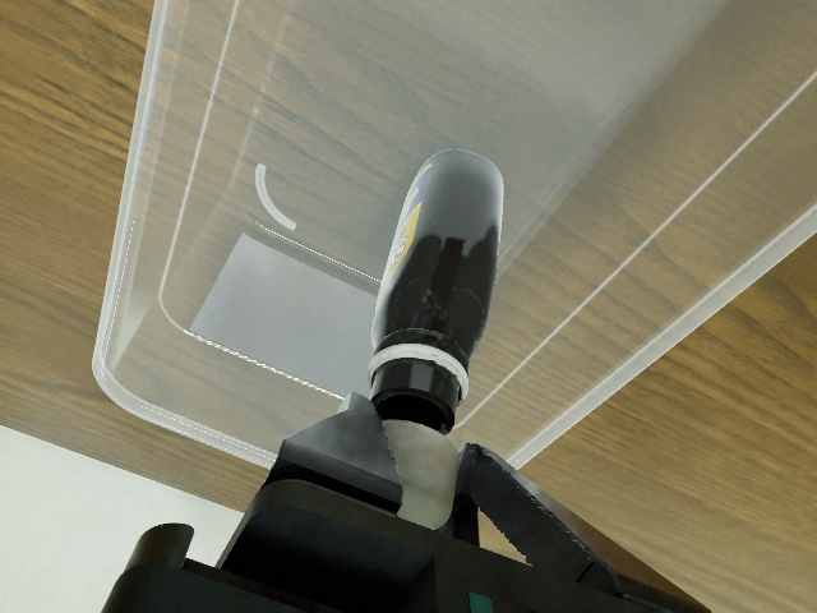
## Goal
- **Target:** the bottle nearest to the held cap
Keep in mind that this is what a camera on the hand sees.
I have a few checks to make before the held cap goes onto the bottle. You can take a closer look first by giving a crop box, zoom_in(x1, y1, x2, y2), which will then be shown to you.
zoom_in(340, 340, 500, 500)
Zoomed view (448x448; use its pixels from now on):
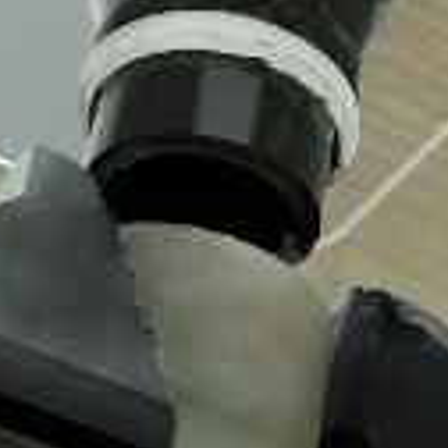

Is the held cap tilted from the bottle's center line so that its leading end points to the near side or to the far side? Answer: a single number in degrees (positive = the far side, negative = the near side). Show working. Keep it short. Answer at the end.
If it were straight, the held cap would be seen about 57° from end-on
It's seen about 57° from end-on
Its rear end leans 57 - 57 = 0°
=> 0

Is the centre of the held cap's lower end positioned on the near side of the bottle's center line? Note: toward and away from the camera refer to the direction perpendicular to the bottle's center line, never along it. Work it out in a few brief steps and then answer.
Leading end at (181, 315), bottle at (198, 216)
Gap along the axis ≈ 9.6 mm
Pushed straight on, it lands at (196, 234)
Its miss has a component of 17.5 px to the far side
Scale that way ≈ 5.99 px/mm
Offset = 17.5 / 5.99 = 2.9 mm
=> no

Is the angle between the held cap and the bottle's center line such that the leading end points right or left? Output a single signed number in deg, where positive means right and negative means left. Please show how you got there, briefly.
Leading end at (181, 315)
10 mm back along its center line: (162, 407)
If it were straight, that would be at (164, 408)
The difference has a component of 1.6 px left
At about 10.91 px/mm, that's 1.6 / 10.91 = 0.1 mm
Its rear end leans asin(0.1 / 10) = 1° that way, so its leading end points right
=> +1

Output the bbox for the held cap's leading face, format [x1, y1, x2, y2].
[30, 219, 334, 401]

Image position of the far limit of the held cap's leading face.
(166, 396)

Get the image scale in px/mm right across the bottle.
10.2

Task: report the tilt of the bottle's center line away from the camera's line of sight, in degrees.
54°

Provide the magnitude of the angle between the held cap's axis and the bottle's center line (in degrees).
1°
